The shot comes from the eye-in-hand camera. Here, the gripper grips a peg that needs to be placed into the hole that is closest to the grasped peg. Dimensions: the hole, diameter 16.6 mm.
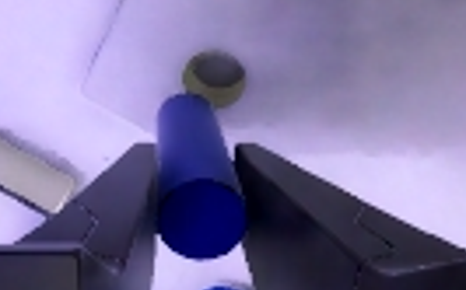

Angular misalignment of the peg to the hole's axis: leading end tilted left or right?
left

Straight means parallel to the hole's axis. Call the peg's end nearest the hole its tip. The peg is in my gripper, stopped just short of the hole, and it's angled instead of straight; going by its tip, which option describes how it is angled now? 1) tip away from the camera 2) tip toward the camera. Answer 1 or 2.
1

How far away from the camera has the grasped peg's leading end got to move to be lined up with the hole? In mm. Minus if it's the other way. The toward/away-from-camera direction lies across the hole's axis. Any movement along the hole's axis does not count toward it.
-9.6

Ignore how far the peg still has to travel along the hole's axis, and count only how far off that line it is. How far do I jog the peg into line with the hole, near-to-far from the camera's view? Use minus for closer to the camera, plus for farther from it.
-9.6 mm

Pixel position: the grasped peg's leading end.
x=186, y=121

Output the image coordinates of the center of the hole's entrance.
x=213, y=80

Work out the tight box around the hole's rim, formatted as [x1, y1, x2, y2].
[182, 50, 245, 108]

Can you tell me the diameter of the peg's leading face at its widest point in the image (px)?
61

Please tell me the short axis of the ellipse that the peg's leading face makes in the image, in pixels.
57

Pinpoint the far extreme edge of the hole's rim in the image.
x=205, y=107

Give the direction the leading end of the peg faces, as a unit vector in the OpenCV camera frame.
[0.03, -0.28, 0.96]

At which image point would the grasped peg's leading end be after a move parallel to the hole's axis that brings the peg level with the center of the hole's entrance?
x=190, y=107
